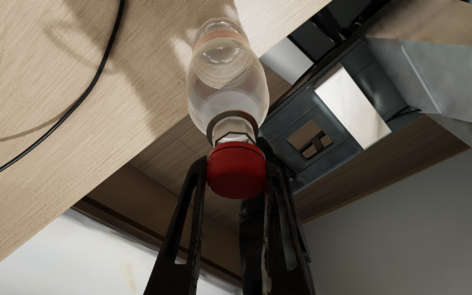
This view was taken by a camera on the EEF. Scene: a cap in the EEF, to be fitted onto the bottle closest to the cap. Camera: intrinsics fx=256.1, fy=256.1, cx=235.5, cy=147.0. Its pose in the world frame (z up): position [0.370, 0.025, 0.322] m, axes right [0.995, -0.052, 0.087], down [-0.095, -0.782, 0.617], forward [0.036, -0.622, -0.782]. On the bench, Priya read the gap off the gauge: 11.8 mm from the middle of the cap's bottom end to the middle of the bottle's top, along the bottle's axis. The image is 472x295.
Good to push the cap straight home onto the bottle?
Not yet. Tilt the cap's tail end 9° right and 12° closer to the camera, pivoting on its leading end. Shift the cap 1.8 mm farther from the camera. Then push it straight on.
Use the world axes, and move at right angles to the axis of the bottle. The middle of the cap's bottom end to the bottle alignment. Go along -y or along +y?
-y
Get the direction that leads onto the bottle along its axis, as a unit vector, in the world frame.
[0.00, 0.00, -1.00]
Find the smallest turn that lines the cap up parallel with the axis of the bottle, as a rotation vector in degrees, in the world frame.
[-12, 9, 0]
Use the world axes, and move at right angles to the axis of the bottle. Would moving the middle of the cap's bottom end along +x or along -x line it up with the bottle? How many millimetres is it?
0.4 mm -x
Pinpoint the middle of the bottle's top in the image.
(234, 148)
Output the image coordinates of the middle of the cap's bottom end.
(237, 159)
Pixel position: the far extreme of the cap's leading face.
(240, 175)
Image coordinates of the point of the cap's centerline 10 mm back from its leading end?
(236, 175)
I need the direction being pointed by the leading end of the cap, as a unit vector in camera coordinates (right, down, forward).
[0.06, -0.77, 0.63]
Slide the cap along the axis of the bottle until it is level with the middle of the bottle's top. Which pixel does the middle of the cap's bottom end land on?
(235, 146)
